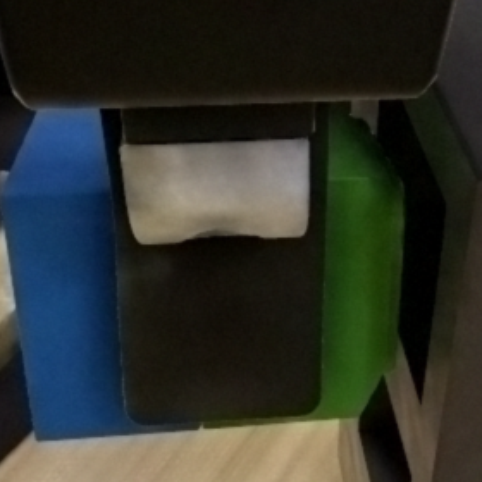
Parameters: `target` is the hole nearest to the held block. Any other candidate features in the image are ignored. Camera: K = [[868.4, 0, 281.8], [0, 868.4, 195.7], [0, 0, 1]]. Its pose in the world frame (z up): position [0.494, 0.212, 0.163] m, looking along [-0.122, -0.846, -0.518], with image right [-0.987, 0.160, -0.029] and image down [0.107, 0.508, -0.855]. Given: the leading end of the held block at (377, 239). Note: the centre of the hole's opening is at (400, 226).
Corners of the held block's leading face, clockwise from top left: (361, 110), (408, 187), (395, 386), (355, 278)
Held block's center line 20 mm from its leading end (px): (225, 247)
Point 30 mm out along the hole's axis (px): (169, 247)
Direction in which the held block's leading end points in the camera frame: [0.99, -0.05, 0.10]
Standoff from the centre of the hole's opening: 3.0 mm
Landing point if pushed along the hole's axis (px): (400, 237)
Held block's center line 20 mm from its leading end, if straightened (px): (225, 253)

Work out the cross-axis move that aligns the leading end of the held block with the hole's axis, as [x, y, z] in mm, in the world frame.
[0.0, 0.2, 1.9]

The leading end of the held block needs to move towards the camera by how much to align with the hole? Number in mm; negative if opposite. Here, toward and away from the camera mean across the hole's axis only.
1.2

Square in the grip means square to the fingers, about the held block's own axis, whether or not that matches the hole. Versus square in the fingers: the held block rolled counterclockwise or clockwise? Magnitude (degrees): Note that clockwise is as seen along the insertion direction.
0.8° counterclockwise

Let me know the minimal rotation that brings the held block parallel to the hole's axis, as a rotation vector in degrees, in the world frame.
[0, 2, 0]

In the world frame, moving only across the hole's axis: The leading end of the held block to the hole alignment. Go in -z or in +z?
+z

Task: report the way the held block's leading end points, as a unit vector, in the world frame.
[-1.00, 0.05, -0.04]

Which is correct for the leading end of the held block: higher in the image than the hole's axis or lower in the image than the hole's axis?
Lower

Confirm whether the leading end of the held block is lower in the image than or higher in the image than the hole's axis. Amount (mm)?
1.5 mm lower

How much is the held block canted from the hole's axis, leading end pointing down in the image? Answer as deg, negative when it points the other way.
2.1

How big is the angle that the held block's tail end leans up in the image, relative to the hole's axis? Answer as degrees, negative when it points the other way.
2.1

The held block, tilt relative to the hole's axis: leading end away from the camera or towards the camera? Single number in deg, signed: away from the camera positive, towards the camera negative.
1.0

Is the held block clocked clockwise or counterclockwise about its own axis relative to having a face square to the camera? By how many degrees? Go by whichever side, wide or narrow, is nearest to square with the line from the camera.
27.6° clockwise

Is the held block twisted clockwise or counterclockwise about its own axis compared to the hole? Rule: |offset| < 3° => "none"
Counterclockwise

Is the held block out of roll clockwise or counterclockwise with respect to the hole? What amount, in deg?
13.7° counterclockwise
